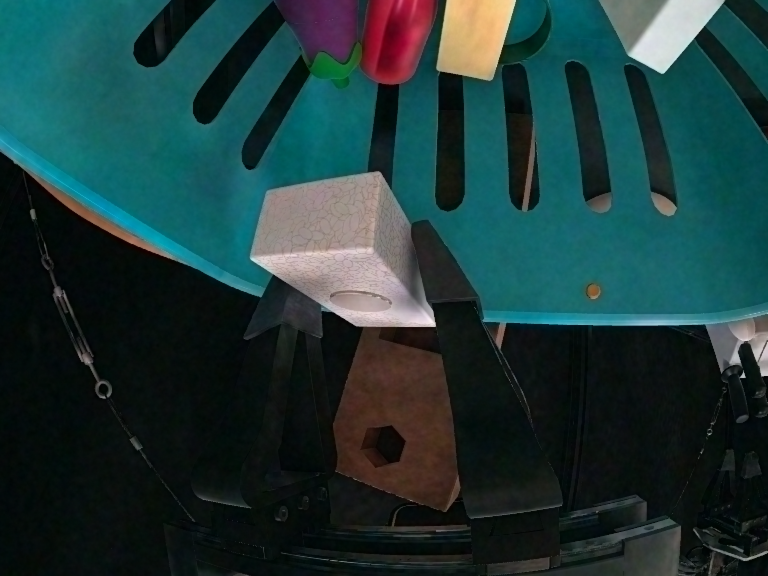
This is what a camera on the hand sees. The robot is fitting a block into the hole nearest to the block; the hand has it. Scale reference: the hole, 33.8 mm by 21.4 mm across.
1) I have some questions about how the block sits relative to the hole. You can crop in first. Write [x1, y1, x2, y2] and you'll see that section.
[280, 170, 540, 430]
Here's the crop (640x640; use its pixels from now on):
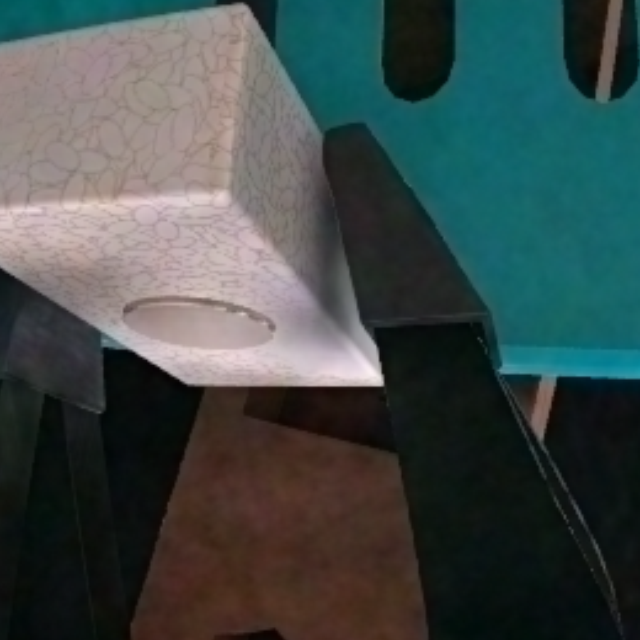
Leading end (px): x=288, y=324
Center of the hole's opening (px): x=341, y=379
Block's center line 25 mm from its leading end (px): x=233, y=268
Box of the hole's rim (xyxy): [241, 307, 445, 458]
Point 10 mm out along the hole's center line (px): x=327, y=365
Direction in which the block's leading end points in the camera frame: [0.33, 0.33, 0.88]
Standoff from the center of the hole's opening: 23.8 mm
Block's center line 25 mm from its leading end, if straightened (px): x=232, y=269
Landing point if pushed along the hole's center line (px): x=327, y=362
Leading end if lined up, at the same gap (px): x=304, y=343

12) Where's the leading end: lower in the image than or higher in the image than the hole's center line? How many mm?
3.5 mm higher

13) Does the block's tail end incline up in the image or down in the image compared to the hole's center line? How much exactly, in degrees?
0°

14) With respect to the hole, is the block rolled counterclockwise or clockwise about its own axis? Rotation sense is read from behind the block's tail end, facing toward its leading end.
Counterclockwise

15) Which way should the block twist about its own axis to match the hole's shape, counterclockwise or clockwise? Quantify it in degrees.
12° clockwise

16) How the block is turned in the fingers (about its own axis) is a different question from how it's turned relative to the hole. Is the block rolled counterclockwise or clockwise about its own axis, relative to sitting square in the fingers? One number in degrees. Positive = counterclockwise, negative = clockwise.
-9
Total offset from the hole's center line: 4.3 mm
